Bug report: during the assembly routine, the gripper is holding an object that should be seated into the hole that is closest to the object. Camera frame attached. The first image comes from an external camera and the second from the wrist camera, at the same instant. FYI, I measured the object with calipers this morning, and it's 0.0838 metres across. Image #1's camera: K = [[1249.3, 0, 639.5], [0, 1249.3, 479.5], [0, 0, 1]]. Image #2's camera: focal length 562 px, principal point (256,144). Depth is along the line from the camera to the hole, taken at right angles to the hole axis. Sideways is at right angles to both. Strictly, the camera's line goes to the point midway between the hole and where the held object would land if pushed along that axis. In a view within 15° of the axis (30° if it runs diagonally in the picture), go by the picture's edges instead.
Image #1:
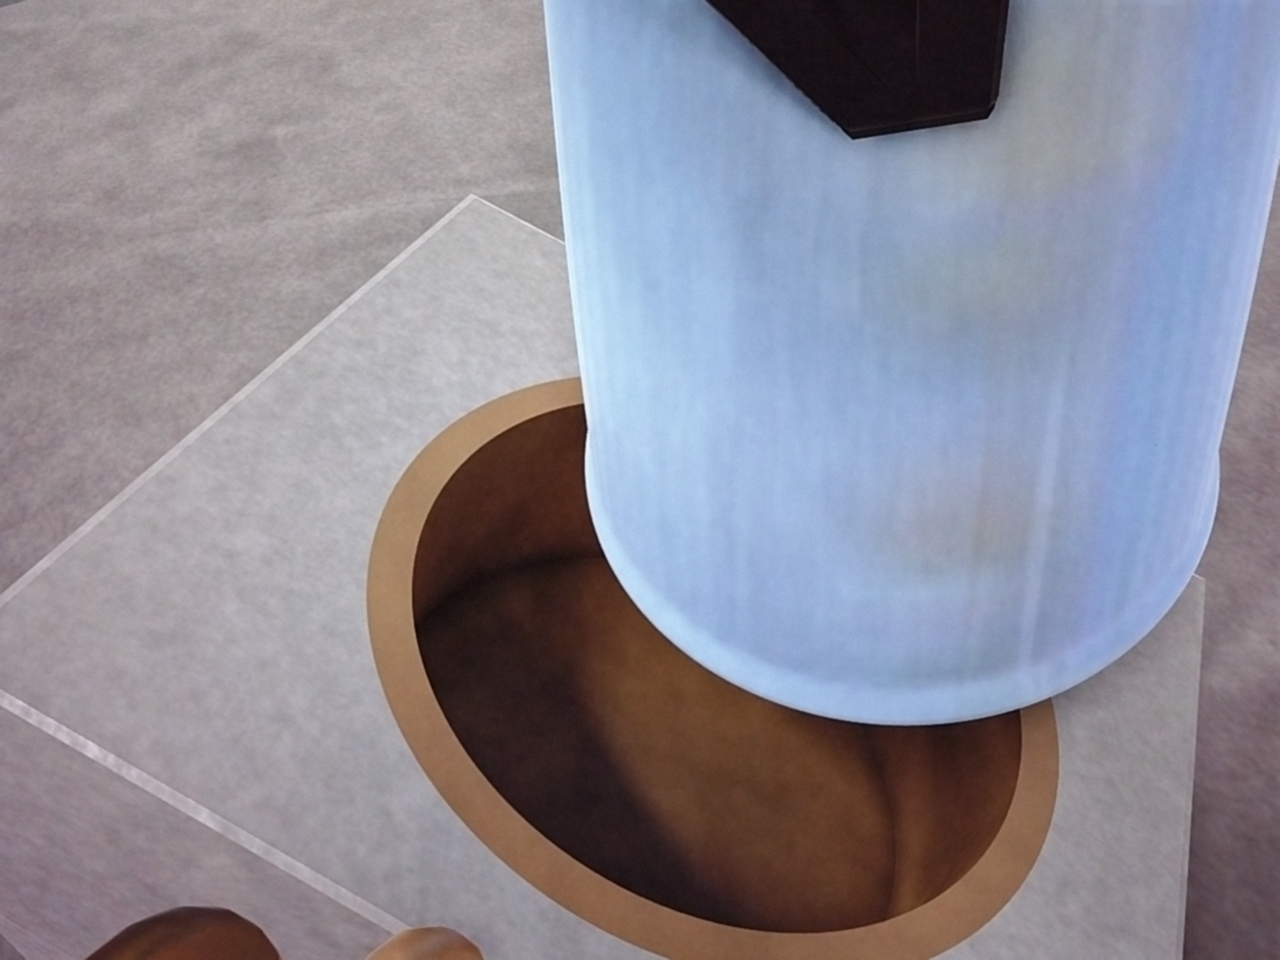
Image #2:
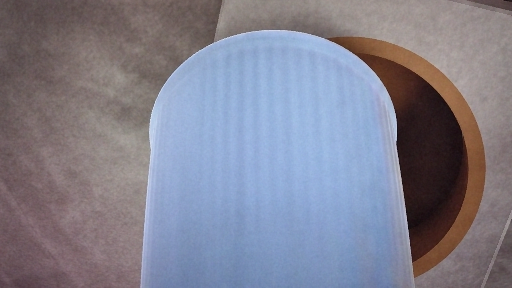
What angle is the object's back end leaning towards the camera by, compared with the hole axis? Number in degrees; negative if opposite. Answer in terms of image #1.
22.9

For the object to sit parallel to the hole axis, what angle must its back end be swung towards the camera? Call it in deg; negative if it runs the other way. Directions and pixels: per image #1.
-22.9

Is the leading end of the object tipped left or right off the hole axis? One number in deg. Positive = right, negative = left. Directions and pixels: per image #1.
16.9

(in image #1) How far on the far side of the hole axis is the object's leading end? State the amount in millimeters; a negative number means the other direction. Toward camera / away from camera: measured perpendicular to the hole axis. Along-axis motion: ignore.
25.4

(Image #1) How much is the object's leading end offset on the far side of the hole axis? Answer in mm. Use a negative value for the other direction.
25.4

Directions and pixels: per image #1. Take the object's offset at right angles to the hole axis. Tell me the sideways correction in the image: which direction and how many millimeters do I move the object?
Left, 5.1 mm
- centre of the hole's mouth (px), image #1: (730,622)
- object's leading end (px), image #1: (888,438)
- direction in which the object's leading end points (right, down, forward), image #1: [0.14, 0.55, 0.83]
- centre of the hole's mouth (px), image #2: (345,168)
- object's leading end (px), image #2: (272,142)
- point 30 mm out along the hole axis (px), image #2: (332,192)
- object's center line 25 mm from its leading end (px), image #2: (273,190)
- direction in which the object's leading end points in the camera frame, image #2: [0.01, -0.59, 0.81]
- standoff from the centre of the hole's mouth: 20.9 mm
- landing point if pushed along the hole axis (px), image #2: (287,131)
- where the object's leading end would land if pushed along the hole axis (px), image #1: (826,536)
